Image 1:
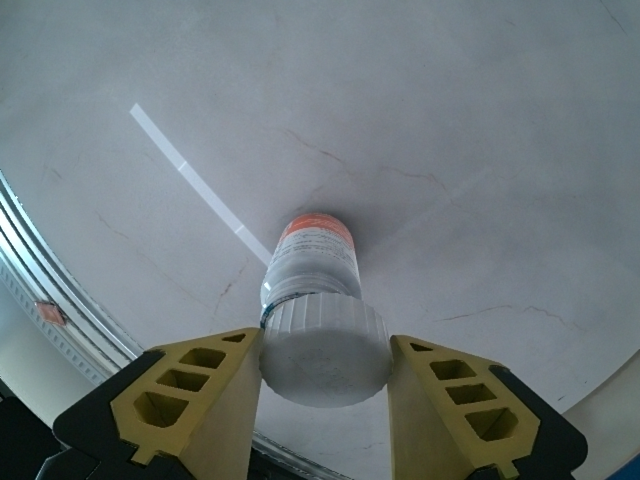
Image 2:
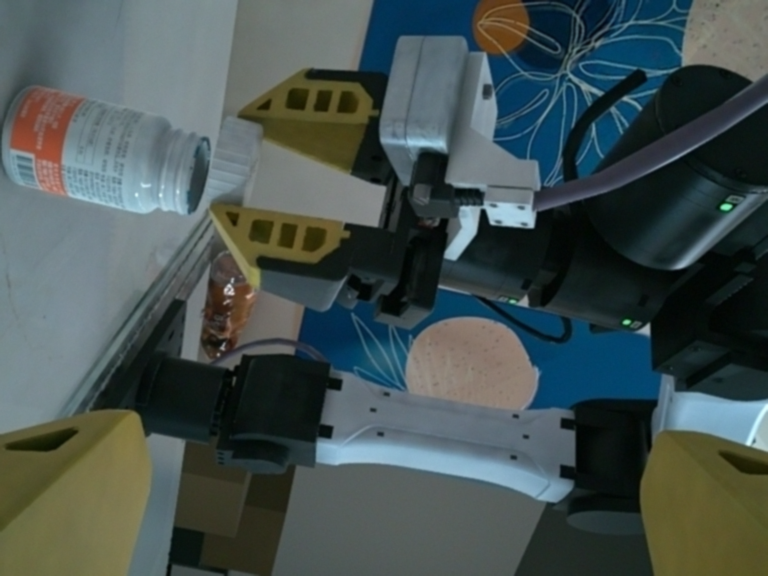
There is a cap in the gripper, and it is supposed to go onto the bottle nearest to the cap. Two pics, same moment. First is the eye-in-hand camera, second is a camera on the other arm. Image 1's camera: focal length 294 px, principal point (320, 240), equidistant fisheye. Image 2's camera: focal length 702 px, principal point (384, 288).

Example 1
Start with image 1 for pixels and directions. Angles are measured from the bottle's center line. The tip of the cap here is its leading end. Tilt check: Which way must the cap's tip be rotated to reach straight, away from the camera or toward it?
The tip must be rotated 2° away from the camera.

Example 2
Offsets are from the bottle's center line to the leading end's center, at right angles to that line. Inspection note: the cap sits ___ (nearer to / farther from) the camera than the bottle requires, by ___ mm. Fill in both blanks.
Nearer to, 3.0 mm

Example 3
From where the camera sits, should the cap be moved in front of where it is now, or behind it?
behind

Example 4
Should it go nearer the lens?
No

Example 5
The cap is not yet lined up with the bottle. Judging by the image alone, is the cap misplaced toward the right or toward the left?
Toward the right
